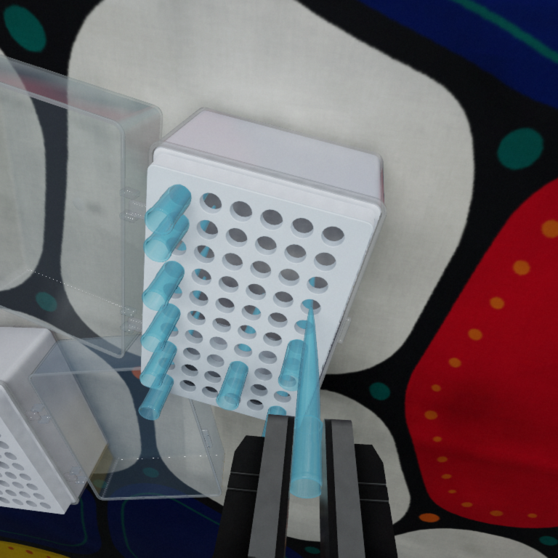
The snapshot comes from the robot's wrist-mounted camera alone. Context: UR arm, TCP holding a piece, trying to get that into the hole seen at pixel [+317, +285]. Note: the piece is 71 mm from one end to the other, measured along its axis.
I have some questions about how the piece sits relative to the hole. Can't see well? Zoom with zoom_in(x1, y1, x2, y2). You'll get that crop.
zoom_in(260, 280, 380, 400)
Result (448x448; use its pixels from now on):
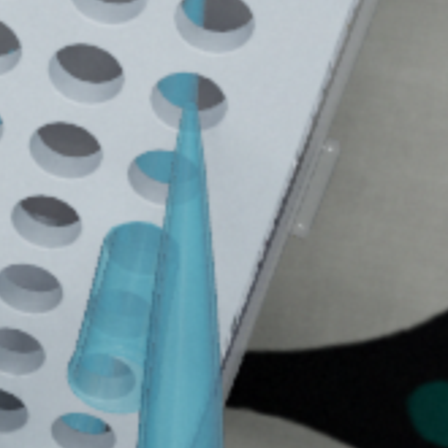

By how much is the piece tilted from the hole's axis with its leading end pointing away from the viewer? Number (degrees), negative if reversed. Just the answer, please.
1
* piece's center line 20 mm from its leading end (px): [186, 246]
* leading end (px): [190, 107]

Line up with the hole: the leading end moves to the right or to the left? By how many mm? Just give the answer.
1 mm right

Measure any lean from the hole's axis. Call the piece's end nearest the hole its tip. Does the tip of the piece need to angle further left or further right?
Further right

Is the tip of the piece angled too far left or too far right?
Too far left
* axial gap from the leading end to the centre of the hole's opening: 2 mm
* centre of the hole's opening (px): [213, 22]
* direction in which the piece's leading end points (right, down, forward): [0.07, -0.57, 0.82]
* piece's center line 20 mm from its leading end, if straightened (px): [161, 245]

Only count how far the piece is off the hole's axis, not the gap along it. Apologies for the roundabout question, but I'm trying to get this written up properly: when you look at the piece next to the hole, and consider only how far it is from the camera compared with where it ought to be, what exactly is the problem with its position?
It's too far from the camera

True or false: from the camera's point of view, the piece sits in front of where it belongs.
False
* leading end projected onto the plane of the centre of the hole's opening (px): [192, 98]
